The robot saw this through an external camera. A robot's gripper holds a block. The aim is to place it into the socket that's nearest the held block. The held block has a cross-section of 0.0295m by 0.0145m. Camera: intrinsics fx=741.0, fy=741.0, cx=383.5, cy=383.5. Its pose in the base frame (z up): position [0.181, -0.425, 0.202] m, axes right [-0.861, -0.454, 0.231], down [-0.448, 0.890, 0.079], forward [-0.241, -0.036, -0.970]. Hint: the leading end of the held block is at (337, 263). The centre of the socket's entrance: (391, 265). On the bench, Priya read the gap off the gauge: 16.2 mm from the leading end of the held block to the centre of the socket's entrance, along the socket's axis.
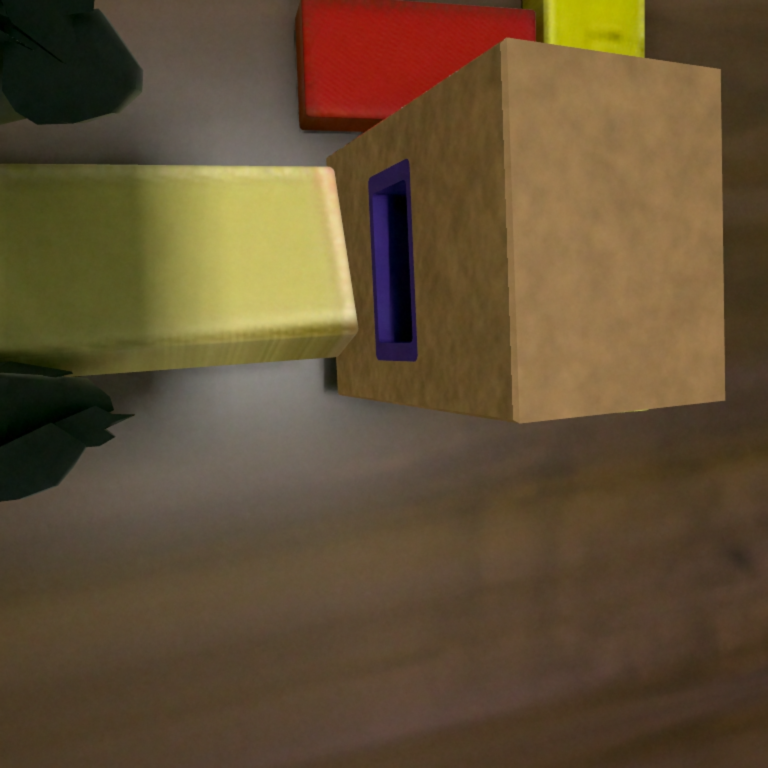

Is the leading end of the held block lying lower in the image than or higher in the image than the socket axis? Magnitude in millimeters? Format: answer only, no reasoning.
0 mm

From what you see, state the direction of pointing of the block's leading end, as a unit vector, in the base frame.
[-0.85, -0.51, -0.09]

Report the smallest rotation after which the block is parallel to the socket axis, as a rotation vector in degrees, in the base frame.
[3, -5, -1]

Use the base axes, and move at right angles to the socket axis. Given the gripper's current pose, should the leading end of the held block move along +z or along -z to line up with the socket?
-z

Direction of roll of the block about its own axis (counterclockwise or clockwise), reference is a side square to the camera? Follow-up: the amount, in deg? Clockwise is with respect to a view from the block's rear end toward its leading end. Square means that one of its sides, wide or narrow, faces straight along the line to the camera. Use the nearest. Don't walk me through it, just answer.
23° counterclockwise

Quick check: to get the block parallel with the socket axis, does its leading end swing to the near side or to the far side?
far side

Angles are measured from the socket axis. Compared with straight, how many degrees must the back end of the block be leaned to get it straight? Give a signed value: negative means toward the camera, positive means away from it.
-6°

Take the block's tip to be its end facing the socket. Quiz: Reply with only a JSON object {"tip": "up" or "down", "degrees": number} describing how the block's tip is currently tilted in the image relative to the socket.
{"tip": "up", "degrees": 2}

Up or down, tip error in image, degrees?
Up 2°

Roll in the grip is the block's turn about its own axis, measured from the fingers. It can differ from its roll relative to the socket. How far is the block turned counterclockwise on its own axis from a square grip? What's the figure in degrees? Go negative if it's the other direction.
20

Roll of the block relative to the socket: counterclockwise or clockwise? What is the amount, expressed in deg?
17° counterclockwise

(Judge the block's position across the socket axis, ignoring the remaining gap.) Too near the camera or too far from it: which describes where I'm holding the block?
Too near the camera.

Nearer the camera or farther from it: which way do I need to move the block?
Farther from it.

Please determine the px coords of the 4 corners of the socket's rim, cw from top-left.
(372, 194), (405, 178), (412, 342), (379, 343)

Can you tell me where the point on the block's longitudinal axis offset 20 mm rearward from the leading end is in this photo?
(219, 267)

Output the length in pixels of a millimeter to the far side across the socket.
2.2

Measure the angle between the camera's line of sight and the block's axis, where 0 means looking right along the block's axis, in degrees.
75

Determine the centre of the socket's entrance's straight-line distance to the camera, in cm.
14.7 cm

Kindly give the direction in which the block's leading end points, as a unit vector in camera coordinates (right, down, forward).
[0.95, -0.08, 0.31]

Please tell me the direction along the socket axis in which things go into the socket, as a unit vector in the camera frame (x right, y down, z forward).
[0.91, -0.07, 0.42]

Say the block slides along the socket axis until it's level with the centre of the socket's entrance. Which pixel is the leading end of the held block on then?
(421, 263)
